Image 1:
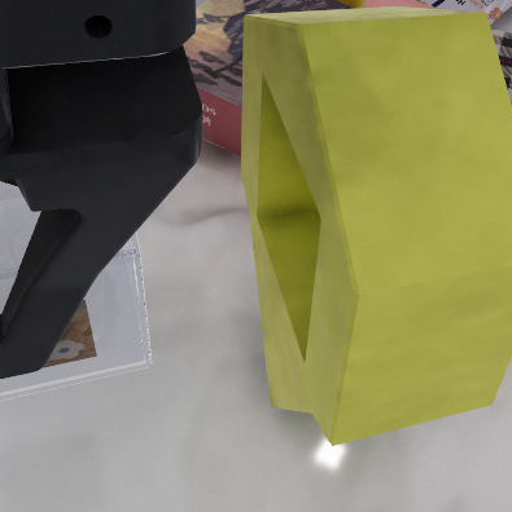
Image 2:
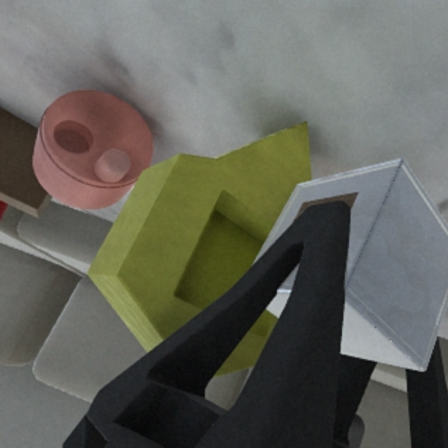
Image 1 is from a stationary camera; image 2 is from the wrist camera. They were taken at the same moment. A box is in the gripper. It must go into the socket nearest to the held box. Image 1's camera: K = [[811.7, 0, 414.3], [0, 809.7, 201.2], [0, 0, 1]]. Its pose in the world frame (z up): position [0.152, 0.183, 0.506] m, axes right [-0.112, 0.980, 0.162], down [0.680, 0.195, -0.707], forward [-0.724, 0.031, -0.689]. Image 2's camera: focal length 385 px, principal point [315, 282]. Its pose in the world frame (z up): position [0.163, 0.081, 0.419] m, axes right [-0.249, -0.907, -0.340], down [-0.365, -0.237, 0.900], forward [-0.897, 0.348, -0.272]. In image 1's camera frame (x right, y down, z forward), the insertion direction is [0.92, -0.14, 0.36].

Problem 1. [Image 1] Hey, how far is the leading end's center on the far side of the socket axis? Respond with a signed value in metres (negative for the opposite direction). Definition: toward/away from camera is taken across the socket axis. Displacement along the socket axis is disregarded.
0.007

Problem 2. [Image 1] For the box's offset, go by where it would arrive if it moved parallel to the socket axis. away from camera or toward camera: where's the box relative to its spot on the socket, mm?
away from camera, 7 mm

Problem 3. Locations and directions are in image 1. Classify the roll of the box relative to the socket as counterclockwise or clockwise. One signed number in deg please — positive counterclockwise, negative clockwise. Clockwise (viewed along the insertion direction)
-7

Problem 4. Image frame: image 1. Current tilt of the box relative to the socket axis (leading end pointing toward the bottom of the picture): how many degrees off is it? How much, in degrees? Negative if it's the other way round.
-1

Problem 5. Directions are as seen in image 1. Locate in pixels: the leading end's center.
[129, 227]

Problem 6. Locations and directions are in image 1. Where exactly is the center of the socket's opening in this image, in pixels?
[283, 218]

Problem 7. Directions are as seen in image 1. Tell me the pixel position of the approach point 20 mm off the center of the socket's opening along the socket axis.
[187, 232]

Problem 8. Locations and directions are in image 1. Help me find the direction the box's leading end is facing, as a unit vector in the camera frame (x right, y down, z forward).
[0.92, -0.16, 0.37]

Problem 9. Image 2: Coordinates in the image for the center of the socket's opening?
[245, 267]

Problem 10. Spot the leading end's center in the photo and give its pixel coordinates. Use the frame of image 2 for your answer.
[309, 269]

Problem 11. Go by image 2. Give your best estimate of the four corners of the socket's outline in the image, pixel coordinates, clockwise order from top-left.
[222, 188], [301, 245], [264, 338], [171, 295]

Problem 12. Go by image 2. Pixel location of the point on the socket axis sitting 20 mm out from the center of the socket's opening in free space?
[275, 268]

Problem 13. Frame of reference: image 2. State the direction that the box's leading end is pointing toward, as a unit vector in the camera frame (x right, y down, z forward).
[-0.68, -0.03, 0.73]

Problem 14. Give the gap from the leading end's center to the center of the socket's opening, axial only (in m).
0.031

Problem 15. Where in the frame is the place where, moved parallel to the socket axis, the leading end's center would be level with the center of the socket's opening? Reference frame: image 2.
[259, 268]

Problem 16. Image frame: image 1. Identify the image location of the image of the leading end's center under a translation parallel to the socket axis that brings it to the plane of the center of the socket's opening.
[275, 206]

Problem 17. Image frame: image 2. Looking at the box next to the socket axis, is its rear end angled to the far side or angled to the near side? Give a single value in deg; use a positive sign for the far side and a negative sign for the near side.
-1

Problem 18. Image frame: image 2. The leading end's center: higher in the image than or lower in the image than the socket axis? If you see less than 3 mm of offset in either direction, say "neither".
neither
